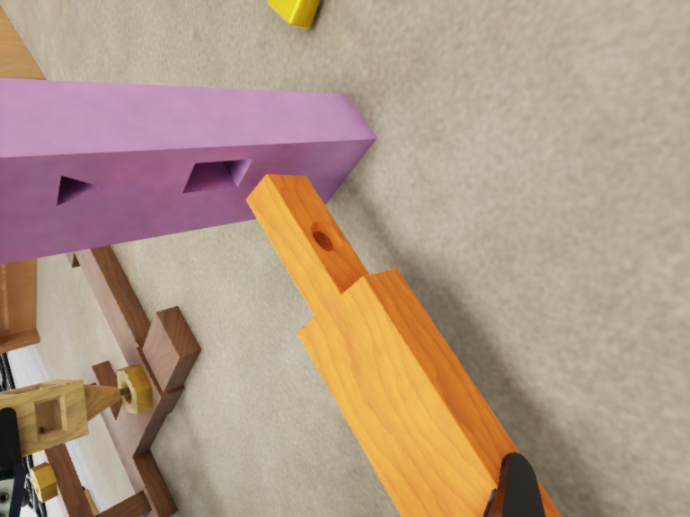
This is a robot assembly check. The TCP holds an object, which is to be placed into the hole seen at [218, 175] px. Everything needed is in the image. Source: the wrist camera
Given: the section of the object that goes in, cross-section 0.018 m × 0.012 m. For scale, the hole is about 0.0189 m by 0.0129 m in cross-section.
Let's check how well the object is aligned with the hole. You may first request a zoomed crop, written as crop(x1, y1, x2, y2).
crop(130, 80, 400, 350)
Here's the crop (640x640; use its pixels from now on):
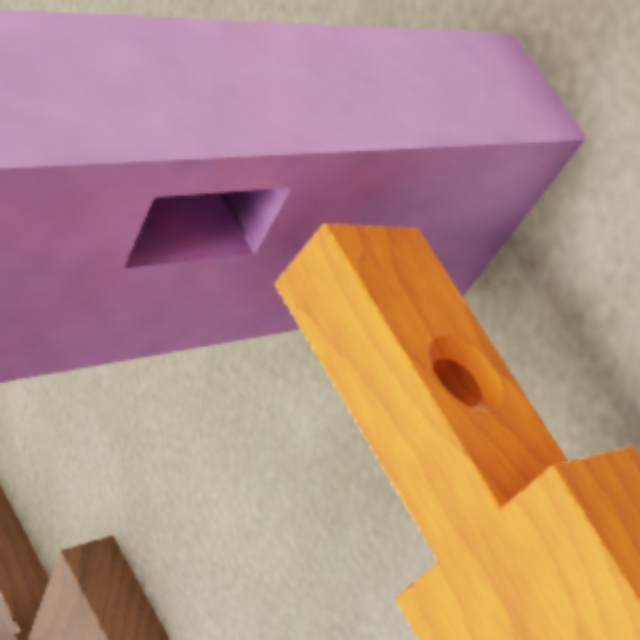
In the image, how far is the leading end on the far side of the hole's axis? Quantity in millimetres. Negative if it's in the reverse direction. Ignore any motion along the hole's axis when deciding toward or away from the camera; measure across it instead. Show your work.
Leading end at [347, 254], hole at [209, 227]
Gap along the axis ≈ 7.1 mm
Pushed straight in, it lands at [322, 213]
Its miss has a component of 42.0 px away from the camera
Scale that way ≈ 4.1 px/mm
Offset = 42.0 / 4.1 = 10.2 mm
=> +10.2
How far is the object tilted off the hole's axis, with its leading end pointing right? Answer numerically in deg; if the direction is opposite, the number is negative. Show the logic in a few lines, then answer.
Leading end at [347, 254]
50 mm back along its center line: [546, 576]
If it were straight, that would be at [542, 577]
The difference has a component of 3.8 px right
At about 8.35 px/mm, that's 3.8 / 8.35 = 0.5 mm
Its tail end leans asin(0.5 / 50) = 1° that way, so its leading end points left
=> -1
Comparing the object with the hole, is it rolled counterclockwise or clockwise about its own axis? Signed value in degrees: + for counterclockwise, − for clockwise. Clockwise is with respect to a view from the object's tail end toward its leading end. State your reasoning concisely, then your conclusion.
Across its leading end, its midline runs from [322, 283] to [372, 224]
Matched to the hole, that would run from [329, 282] to [366, 224]
So it's rolled about 11° clockwise
=> -11
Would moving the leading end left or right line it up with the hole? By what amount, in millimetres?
left, 13.4 mm
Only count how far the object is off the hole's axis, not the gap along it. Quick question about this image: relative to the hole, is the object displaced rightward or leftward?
It's displaced rightward.
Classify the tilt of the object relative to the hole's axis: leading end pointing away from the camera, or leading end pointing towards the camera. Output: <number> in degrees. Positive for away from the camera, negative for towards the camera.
0
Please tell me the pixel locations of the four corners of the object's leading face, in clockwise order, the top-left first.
[322, 221], [418, 226], [368, 282], [272, 283]
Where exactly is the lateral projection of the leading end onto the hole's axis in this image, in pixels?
[234, 272]
